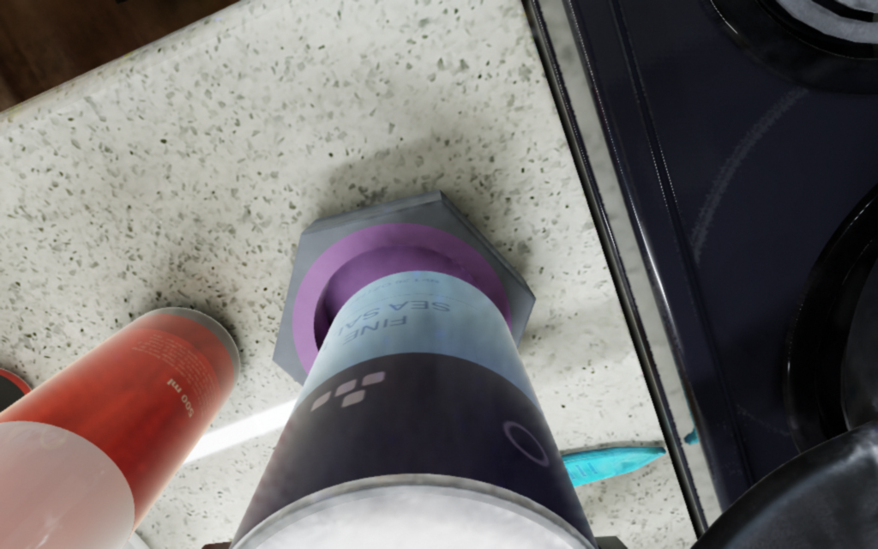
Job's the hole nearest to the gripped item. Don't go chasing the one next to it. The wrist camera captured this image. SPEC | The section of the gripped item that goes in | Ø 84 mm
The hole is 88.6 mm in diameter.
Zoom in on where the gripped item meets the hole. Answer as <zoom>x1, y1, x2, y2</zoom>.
<zoom>140, 89, 600, 549</zoom>
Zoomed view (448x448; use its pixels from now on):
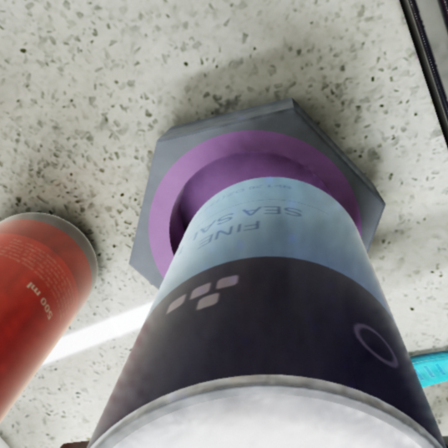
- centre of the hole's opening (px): (255, 234)
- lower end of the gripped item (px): (272, 265)
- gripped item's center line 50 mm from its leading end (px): (272, 326)
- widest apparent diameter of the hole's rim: 172 px
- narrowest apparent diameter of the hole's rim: 159 px
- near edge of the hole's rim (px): (260, 151)
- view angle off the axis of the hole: 23°
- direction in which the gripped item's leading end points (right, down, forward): [-0.03, -0.28, 0.96]
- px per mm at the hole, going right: 1.9
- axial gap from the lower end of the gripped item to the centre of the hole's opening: 33.9 mm
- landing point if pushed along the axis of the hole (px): (273, 236)
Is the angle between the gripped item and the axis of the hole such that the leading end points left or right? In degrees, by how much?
left, 1°
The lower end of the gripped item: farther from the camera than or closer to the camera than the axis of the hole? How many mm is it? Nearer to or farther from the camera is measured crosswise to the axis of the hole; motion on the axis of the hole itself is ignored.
farther, 0.3 mm
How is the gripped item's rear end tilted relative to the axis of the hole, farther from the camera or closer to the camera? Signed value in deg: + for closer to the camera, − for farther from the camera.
0
